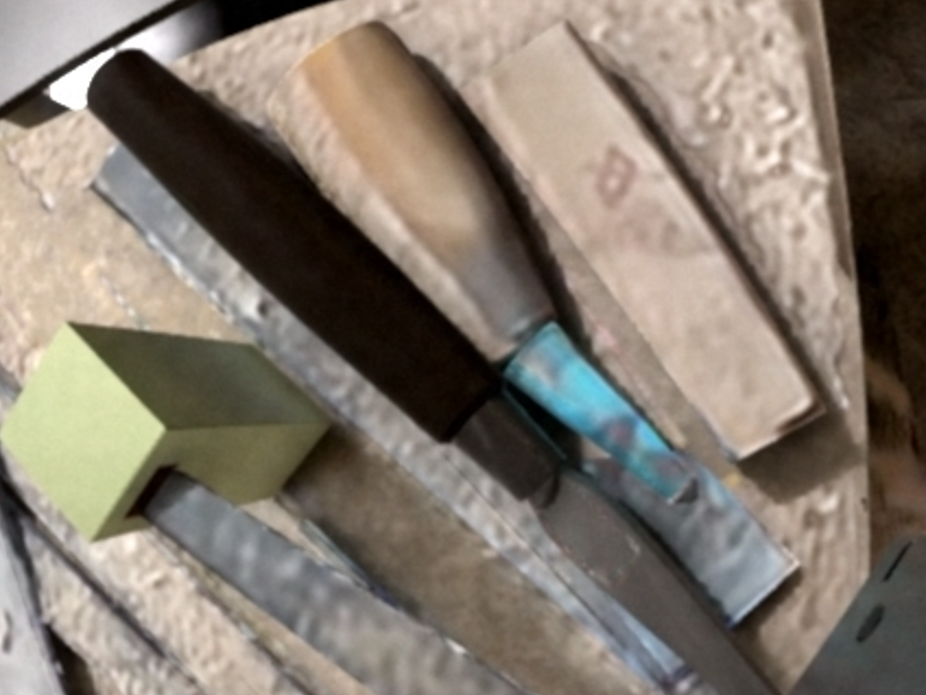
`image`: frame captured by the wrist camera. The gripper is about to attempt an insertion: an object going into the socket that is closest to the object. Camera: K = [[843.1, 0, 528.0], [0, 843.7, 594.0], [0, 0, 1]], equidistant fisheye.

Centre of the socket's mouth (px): [151, 491]
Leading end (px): [161, 492]
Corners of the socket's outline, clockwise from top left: [158, 467], [179, 464], [145, 514], [123, 519]
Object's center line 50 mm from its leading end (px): [334, 611]
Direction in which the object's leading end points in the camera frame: [-0.84, -0.54, 0.05]
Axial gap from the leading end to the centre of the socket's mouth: 2.3 mm
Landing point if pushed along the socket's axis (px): [155, 486]
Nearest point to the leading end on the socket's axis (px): [157, 498]

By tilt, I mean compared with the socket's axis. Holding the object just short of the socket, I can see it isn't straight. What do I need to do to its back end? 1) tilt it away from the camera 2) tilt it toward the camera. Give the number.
1

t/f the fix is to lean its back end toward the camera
false

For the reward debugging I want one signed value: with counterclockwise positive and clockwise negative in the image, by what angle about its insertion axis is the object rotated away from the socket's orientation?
-14°

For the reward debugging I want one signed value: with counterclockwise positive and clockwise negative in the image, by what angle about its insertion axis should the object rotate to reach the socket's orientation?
14°

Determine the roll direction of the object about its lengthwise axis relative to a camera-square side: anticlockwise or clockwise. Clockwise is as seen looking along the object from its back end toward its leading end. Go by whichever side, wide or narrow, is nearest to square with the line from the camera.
Anticlockwise

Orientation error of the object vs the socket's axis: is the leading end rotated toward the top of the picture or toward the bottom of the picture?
Down

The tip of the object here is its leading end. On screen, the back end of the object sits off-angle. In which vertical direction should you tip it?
Down
